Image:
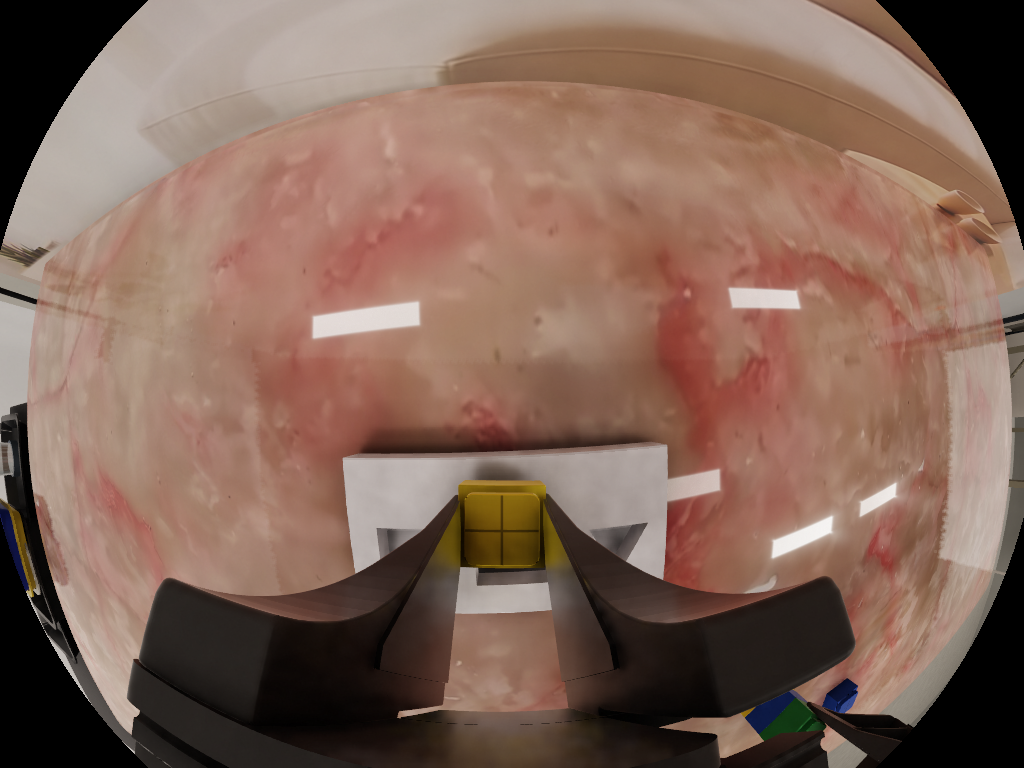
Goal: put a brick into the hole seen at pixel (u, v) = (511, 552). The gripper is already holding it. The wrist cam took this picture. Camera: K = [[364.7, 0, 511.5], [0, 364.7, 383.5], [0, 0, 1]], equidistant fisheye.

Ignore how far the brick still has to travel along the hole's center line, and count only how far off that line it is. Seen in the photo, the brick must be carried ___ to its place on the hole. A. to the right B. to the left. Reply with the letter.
A
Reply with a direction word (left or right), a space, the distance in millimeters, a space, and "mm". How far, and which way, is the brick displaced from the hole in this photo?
left 3.3 mm
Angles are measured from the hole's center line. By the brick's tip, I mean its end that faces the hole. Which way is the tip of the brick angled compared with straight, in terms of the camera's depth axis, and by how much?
Away from the camera, 5.4°
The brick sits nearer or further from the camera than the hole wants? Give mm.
Nearer, 19.4 mm.
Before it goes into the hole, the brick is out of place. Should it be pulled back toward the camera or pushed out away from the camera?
Pushed out
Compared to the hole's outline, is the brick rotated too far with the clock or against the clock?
with
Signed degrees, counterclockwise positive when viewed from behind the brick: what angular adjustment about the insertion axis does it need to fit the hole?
+2.6
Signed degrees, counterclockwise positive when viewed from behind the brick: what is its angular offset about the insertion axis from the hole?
-2.6
